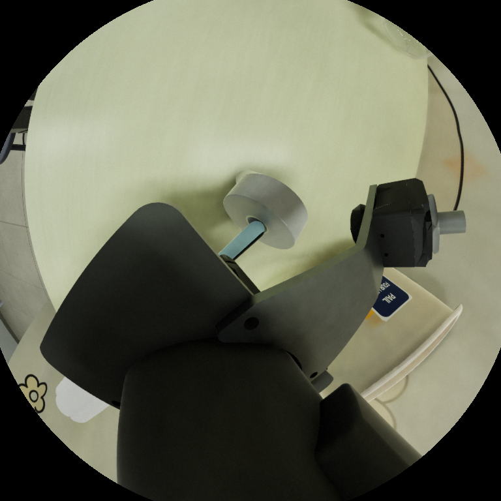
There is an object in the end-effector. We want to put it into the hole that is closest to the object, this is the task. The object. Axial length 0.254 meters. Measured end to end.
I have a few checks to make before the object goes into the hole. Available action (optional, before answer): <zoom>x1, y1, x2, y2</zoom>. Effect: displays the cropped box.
<zoom>210, 180, 310, 280</zoom>
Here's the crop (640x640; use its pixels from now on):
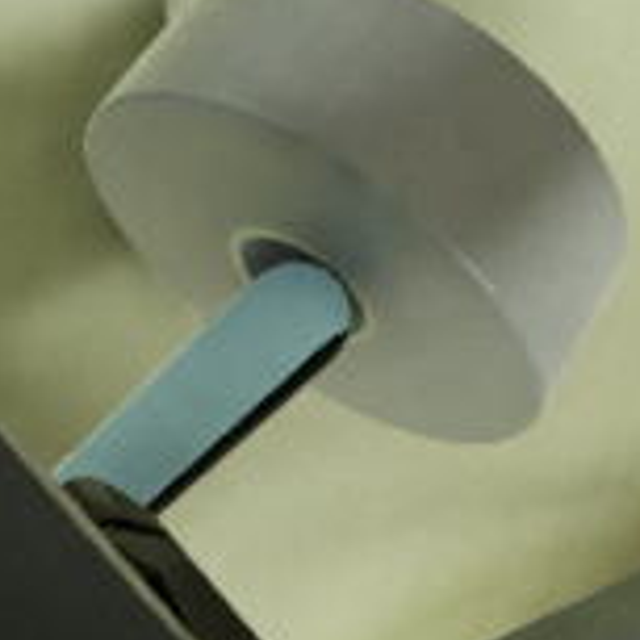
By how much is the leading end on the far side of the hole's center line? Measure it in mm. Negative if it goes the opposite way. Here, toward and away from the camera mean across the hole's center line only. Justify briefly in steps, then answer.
Leading end at (332, 284), hole at (301, 287)
Gap along the axis ≈ 1.1 mm
Pushed straight in, it lands at (337, 277)
Its miss has a component of 28.7 px toward the camera
Scale that way ≈ 3.09 px/mm
Offset = 28.7 / 3.09 = 9.3 mm
Final answer: -9.3
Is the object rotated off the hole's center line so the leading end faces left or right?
right
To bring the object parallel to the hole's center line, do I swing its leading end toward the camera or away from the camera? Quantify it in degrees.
toward, 2 degrees
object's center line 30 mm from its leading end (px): (147, 447)
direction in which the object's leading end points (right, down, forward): [0.71, -0.65, 0.27]
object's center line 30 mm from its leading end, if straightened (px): (192, 488)
